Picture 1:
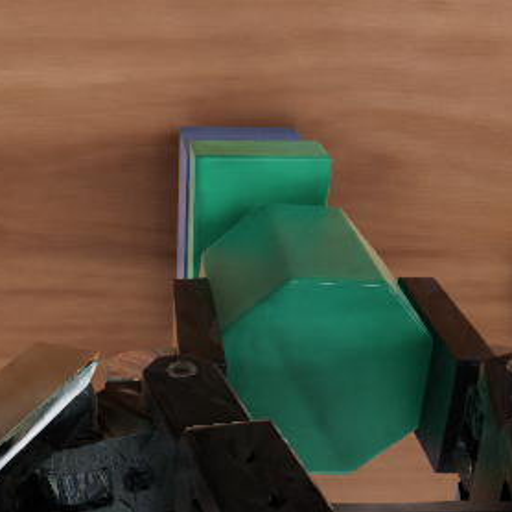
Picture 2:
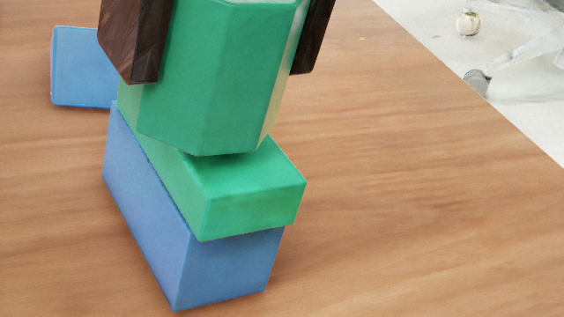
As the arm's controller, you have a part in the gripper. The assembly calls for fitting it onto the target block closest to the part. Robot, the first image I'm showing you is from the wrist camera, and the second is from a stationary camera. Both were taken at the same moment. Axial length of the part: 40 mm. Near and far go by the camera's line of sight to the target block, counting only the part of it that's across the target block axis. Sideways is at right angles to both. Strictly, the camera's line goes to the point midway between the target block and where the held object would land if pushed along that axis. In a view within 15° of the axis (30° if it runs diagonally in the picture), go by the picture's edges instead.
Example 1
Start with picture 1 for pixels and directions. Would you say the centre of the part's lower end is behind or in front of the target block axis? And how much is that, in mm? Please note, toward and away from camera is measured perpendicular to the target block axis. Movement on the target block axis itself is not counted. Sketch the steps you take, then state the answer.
Picture 1: leading end at (287,292), target block at (254,295)
Picture 2: leading end at (197,110), target block at (209,118)
Let g be the gap along the axis, d the offset away from picture 1's camera, and s the offset to the right in picture 1
s ≈ 6.8 mm
In picture 1 it looks 1.5 mm out along the axis: 0.41 g + 0.91 d - 0.04 s = 1.5
In picture 2 it looks 1.3 mm out along the axis: 0.84 g + 0.32 d - 0.45 s = 1.3
Solving: g = 5.4 mm, d = -0.5 mm
Final answer: 0.5 mm in front
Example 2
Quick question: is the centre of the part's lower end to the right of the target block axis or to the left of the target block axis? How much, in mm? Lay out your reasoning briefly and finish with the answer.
Leading end at (287,292), target block at (254,295)
Gap along the axis ≈ 5.4 mm
Pushed straight on, it lands at (283,282)
Its miss has a component of 31.5 px to the right
Scale that way ≈ 4.63 px/mm
Offset = 31.5 / 4.63 = 6.8 mm
Final answer: 6.8 mm right
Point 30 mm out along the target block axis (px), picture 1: (274,357)
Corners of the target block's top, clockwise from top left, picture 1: (194,155), (334,156), (306,413), (186,414)
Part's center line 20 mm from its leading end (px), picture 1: (302,333)
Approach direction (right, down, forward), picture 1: [-0.04, -0.49, 0.87]
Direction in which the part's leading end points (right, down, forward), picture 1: [-0.02, -0.50, 0.87]
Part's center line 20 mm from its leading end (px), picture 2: (212,42)
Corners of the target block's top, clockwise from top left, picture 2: (120,61), (209,56), (309,182), (209,198)
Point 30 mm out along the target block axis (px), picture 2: (232,19)
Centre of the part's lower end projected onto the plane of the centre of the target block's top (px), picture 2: (193,127)
